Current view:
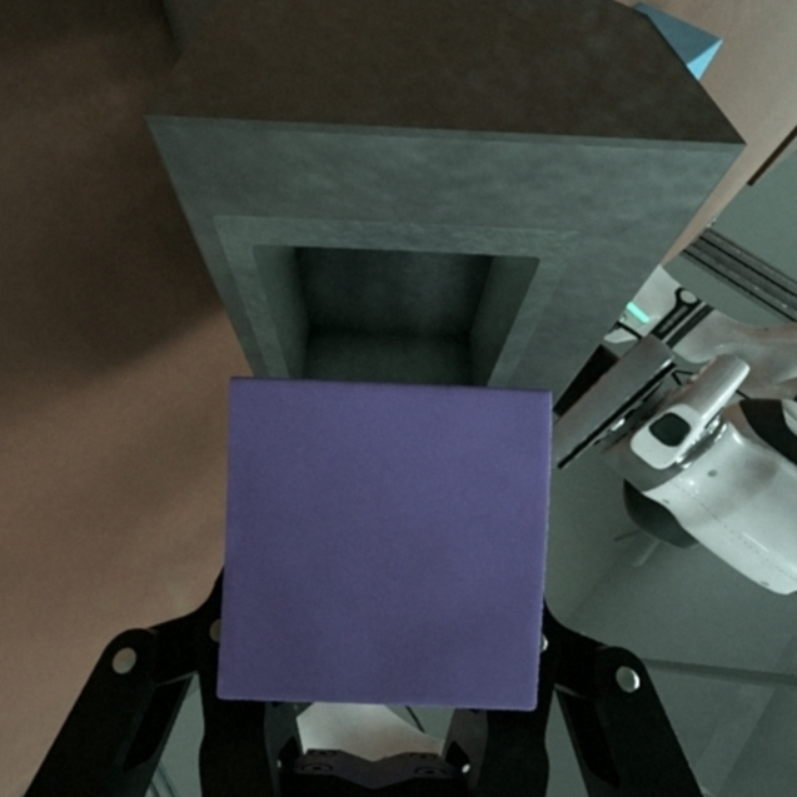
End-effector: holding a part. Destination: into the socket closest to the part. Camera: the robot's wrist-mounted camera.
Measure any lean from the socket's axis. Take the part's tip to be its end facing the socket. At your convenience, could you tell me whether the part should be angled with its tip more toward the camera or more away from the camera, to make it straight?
Away
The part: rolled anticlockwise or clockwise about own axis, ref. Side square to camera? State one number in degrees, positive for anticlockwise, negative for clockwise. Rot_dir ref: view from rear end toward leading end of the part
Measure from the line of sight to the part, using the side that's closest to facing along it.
-1
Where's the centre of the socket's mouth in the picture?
[390, 348]
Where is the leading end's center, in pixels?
[388, 398]
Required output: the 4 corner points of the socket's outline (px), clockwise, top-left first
[249, 243], [542, 257], [475, 412], [297, 404]
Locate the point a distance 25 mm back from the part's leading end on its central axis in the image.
[384, 494]
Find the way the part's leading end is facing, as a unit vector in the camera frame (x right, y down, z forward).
[0.04, -1.00, 0.01]
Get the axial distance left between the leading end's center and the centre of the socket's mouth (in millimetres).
16.9
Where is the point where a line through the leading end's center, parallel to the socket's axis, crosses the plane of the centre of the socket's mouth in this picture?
[390, 348]
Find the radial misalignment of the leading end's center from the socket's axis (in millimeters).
0.3
